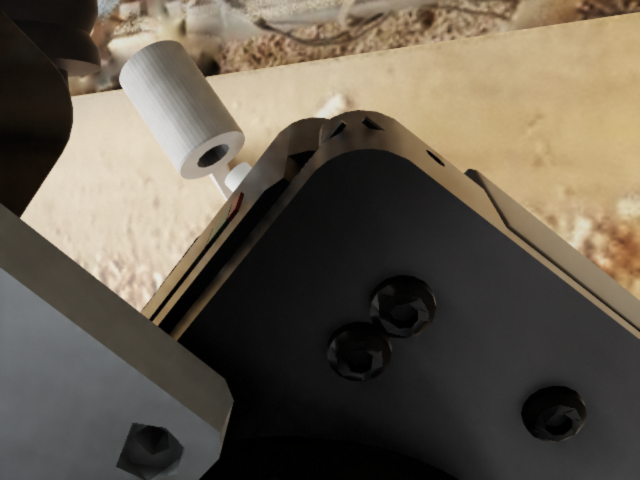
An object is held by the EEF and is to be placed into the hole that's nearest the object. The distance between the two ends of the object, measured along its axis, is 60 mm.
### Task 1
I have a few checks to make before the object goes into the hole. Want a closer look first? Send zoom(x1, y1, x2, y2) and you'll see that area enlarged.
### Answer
zoom(170, 120, 270, 220)
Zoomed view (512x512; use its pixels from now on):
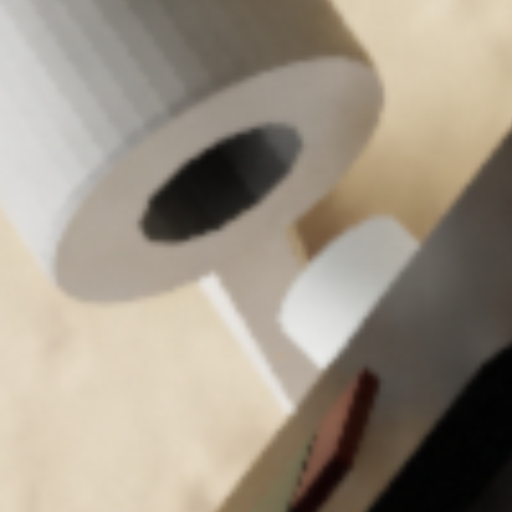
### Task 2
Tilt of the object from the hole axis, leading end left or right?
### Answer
left
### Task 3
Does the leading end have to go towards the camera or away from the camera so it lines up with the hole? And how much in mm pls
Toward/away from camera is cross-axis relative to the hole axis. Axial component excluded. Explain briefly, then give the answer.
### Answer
Leading end at (339, 274), hole at (221, 184)
Gap along the axis ≈ 5.7 mm
Pushed straight in, it lands at (279, 187)
Its miss has a component of 34.7 px away from the camera
Scale that way ≈ 7.85 px/mm
Offset = 34.7 / 7.85 = 4.4 mm
So: towards, 4.4 mm
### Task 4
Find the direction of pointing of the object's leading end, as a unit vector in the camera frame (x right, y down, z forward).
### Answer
[-0.69, -0.69, 0.21]
